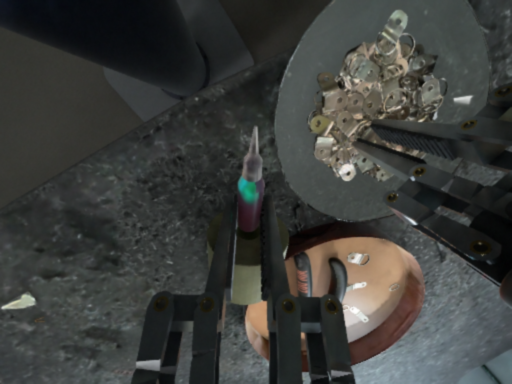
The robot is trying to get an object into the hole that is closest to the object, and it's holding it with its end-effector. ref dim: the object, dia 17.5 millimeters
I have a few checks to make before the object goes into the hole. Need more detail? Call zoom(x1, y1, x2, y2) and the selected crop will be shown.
zoom(200, 160, 330, 290)
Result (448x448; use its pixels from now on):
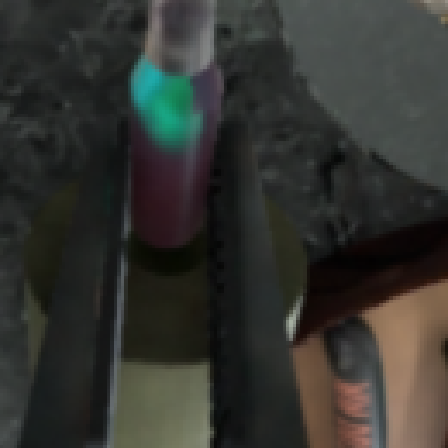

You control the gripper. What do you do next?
Tilt the object's back end 13° to the far side, pivoting on its leading end. Move the object 1.9 mm to the near side. Then slide it straight in.
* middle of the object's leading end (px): (166, 218)
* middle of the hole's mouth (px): (166, 244)
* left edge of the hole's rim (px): (125, 241)
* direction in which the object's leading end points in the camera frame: [-0.07, 0.70, 0.71]
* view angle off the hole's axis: 46°
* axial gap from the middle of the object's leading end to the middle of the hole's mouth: 6.2 mm
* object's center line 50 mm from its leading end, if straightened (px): (182, 25)
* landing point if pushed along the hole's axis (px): (164, 238)
